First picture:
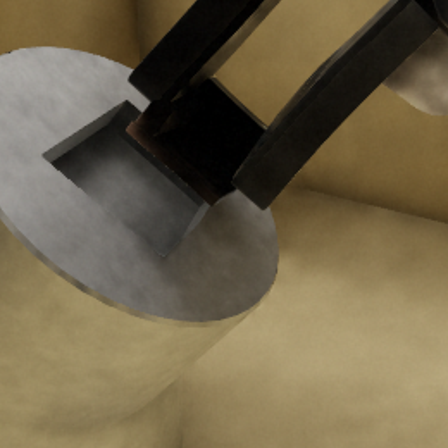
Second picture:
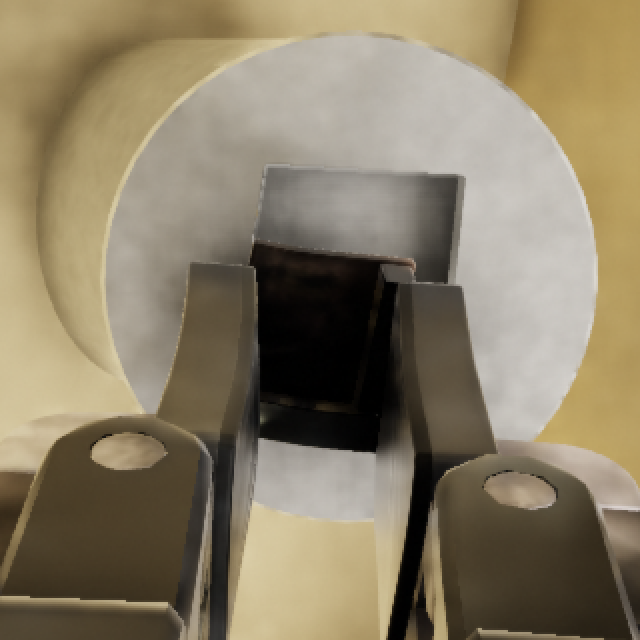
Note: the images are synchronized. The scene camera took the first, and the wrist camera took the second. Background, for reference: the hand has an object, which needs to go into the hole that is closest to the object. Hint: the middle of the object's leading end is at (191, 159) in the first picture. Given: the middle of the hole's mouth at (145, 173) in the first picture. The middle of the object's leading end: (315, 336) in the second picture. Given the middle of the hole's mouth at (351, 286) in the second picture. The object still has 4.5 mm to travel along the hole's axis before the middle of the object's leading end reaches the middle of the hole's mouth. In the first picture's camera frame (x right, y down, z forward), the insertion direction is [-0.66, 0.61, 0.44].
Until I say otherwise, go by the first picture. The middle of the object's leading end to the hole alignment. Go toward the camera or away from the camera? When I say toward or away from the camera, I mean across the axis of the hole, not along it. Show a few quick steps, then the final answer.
Leading end at (191, 159), hole at (145, 173)
Gap along the axis ≈ 4.5 mm
Pushed straight in, it lands at (175, 176)
Its miss has a component of 17.3 px away from the camera
Scale that way ≈ 3.54 px/mm
Offset = 17.3 / 3.54 = 4.9 mm
Answer: toward
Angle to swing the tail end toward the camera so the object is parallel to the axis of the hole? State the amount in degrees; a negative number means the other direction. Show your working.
Leading end at (191, 159)
10 mm back along its center line: (230, 113)
If it were straight, that would be at (228, 118)
The difference has a component of 6.2 px away from the camera
At about 2.89 px/mm, that's 6.2 / 2.89 = 2.1 mm
Its tail end leans asin(2.1 / 10) = 12° that way, so its leading end points toward the camera
Answer: 12
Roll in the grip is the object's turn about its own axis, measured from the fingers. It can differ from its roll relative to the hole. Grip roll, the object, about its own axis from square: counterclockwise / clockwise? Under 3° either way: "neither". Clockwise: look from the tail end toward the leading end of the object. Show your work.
Across its leading end, its midline runs from (150, 122) to (231, 195)
Square in the fingers, that would run from (148, 122) to (232, 194)
So it's rolled about 5° clockwise
Answer: clockwise
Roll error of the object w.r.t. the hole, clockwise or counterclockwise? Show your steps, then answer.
Across its leading end, its midline runs from (150, 122) to (231, 195)
Matched to the hole, that would run from (148, 122) to (232, 194)
So it's rolled about 5° clockwise
Answer: clockwise
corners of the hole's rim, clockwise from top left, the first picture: (40, 154), (127, 98), (226, 187), (166, 263)
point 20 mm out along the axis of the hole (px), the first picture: (220, 86)
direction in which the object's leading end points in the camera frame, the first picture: [-0.67, 0.70, 0.24]
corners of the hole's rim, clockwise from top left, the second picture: (256, 158), (466, 176), (442, 409), (239, 394)
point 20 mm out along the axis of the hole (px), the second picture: (359, 318)
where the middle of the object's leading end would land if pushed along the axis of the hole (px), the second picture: (314, 329)
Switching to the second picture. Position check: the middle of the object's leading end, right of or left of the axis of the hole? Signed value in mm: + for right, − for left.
-4.0
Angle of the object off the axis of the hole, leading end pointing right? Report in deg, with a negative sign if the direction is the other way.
0
